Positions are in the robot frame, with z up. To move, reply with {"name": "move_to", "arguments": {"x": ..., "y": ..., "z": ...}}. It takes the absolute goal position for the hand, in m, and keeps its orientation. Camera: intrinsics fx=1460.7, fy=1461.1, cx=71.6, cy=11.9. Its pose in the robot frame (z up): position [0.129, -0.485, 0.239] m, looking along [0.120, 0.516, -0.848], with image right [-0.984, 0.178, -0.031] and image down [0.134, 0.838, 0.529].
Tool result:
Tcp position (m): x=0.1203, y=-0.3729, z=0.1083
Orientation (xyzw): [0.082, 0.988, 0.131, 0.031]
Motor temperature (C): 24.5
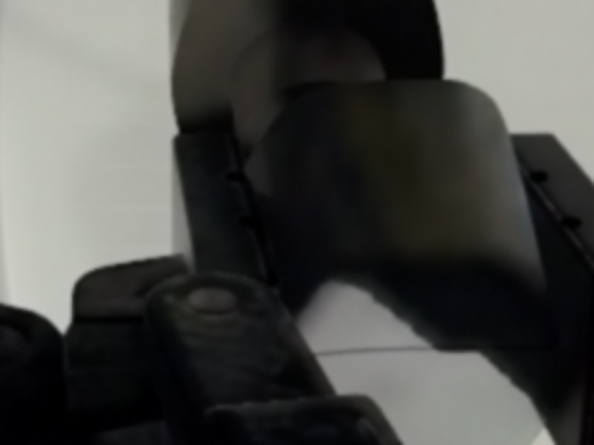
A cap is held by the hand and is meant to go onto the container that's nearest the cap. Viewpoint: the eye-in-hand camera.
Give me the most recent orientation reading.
[0.082, 0.988, 0.131, 0.031]
